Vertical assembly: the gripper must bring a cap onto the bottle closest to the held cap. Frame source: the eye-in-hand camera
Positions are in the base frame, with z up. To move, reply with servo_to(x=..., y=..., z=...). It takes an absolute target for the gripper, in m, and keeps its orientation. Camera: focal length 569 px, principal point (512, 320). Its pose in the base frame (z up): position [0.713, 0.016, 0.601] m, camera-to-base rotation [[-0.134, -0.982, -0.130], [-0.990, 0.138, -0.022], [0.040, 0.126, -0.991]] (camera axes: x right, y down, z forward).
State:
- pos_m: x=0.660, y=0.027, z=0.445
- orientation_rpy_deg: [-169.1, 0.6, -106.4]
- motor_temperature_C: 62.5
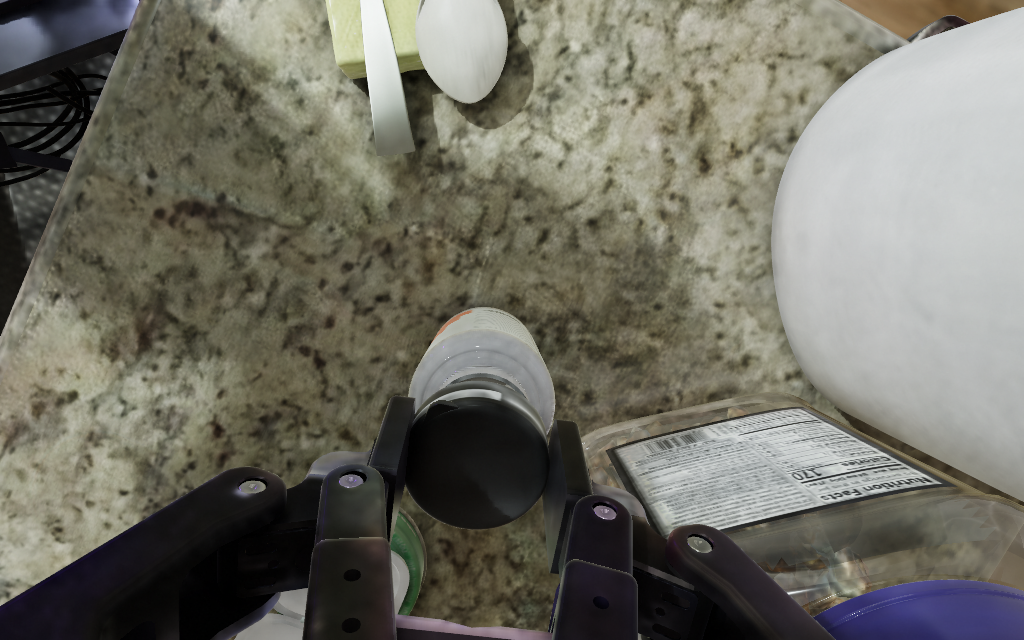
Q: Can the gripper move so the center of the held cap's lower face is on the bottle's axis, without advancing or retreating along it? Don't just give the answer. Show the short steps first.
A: Now at x=0.660, y=0.027, z=0.445
Move by x=0.003, y=-0.001, z=0.000
x: 0.660 + 0.003 = 0.663
y: 0.027 - 0.001 = 0.026
z: 0.445 + 0.000 = 0.445
=> servo_to(x=0.663, y=0.026, z=0.445)
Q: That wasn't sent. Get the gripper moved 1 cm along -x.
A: servo_to(x=0.650, y=0.027, z=0.445)
